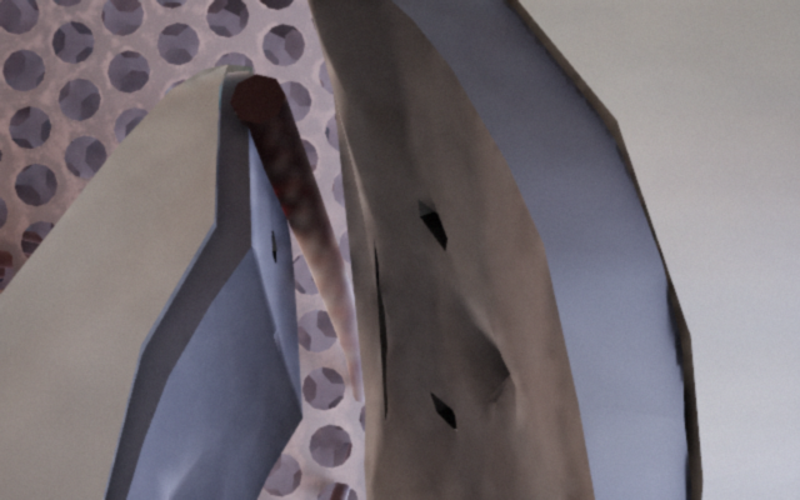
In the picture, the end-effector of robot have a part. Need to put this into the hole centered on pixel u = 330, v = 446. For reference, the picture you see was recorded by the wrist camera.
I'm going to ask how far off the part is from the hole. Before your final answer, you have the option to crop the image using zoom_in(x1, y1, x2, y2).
zoom_in(260, 250, 490, 480)
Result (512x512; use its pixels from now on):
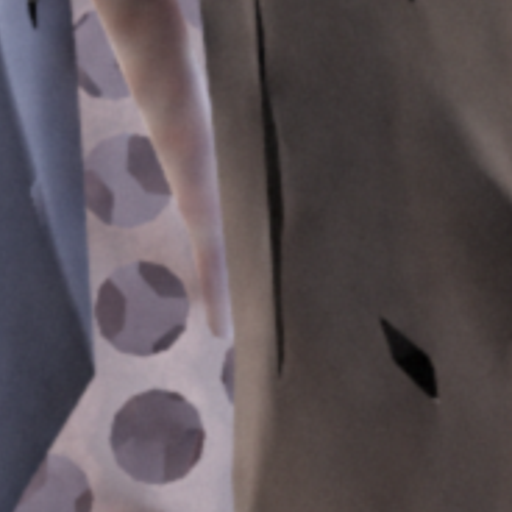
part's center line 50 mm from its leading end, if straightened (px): [182, 439]
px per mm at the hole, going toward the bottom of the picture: 12.0

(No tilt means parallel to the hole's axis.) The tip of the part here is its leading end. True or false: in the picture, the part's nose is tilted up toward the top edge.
False

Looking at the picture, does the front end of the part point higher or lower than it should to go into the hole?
lower
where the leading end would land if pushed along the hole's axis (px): [228, 314]
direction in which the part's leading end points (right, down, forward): [0.01, 0.30, 0.96]

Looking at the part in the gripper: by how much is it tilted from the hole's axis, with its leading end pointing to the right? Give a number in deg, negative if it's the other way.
0
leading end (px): [225, 322]
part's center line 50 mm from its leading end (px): [183, 199]
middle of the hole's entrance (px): [157, 436]

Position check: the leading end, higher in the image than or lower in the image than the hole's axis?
higher

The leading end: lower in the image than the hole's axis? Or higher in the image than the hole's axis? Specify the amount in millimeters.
higher, 10 mm
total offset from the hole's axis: 12 mm
